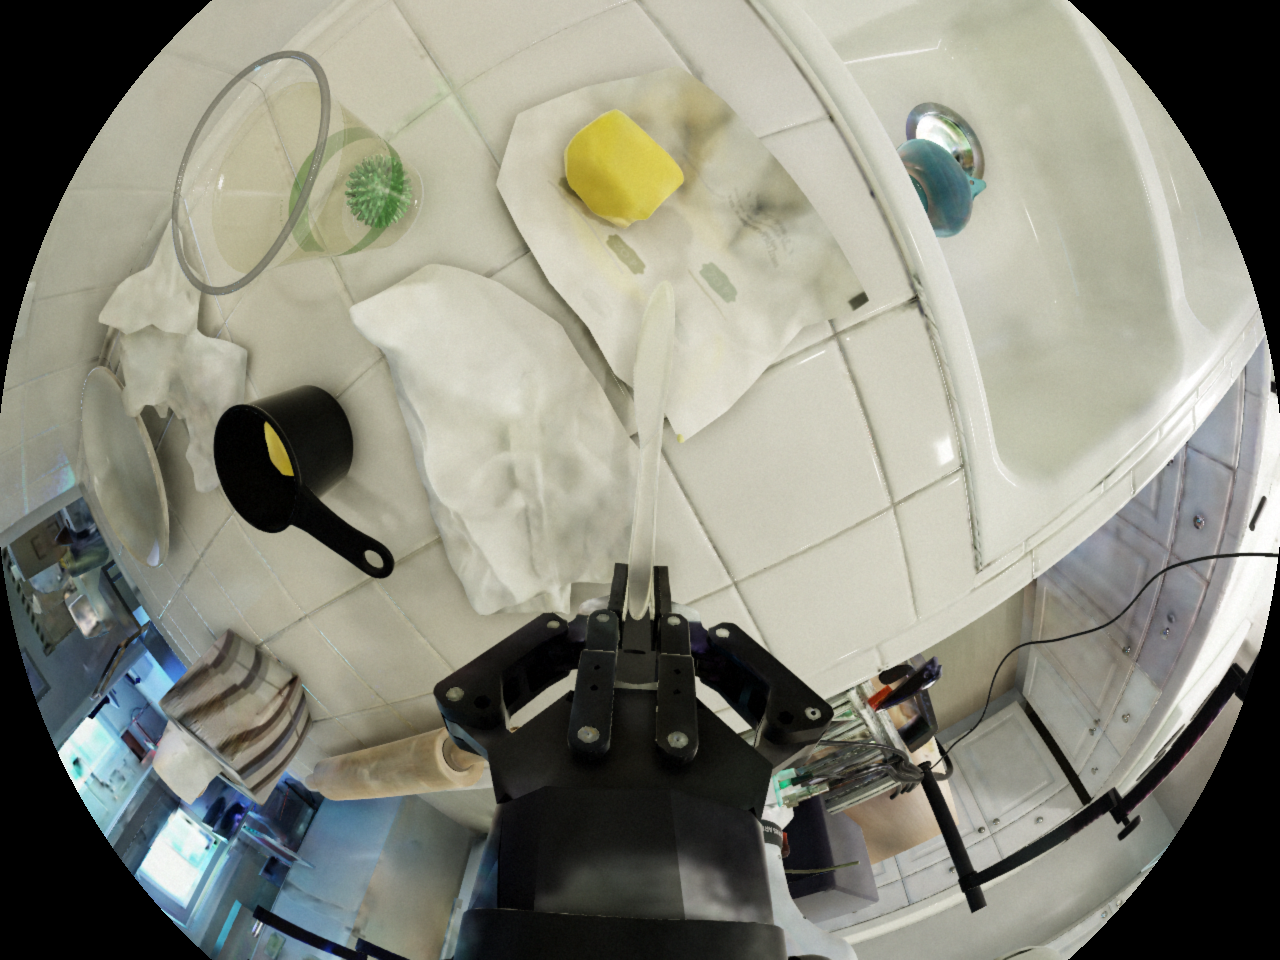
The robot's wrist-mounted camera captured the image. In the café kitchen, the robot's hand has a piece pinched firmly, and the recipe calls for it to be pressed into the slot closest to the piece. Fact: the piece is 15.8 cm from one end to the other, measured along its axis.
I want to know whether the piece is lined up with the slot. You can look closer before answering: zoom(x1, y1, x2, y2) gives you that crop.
zoom(570, 520, 720, 670)
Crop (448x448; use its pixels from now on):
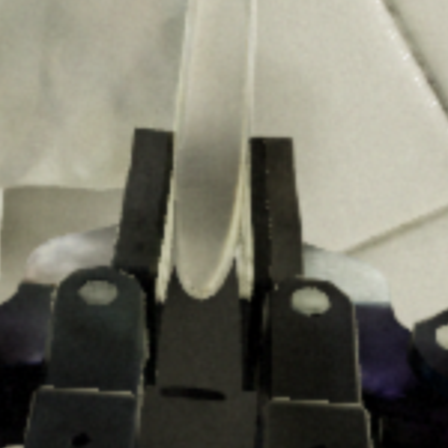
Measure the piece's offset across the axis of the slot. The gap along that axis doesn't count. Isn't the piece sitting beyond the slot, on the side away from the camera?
Yes
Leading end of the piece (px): (198, 296)
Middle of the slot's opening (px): (192, 393)
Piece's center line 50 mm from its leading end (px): (219, 35)
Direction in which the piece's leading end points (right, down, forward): [-0.07, 0.93, 0.35]
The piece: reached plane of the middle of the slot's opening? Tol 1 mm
No
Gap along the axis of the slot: 19.1 mm
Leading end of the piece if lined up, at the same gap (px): (197, 311)
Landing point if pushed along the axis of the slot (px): (193, 377)
